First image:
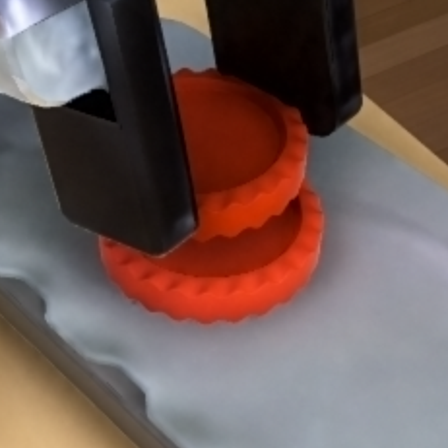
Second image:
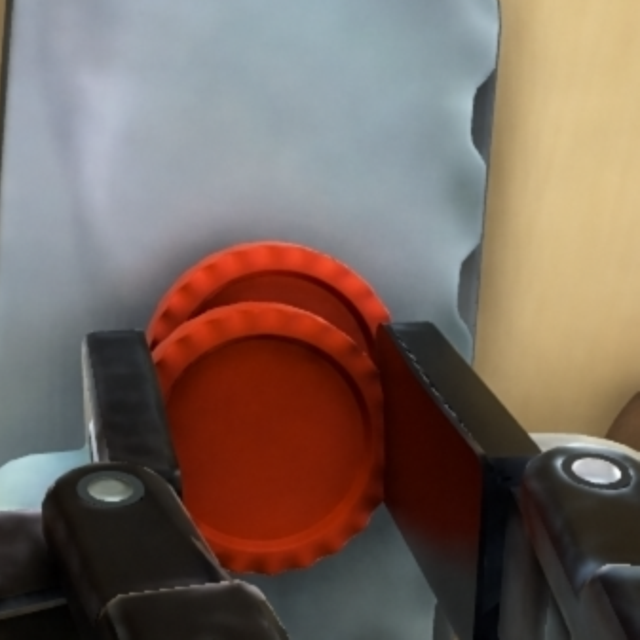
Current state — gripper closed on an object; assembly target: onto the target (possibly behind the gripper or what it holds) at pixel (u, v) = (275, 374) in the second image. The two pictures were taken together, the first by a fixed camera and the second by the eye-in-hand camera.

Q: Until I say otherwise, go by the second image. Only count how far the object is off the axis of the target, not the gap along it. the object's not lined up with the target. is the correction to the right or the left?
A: to the right

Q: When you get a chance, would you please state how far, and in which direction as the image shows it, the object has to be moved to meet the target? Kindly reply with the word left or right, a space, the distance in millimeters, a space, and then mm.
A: right 3 mm

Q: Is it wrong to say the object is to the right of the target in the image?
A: Yes

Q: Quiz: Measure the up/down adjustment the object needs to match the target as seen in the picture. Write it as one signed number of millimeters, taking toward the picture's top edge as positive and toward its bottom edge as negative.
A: +6 mm
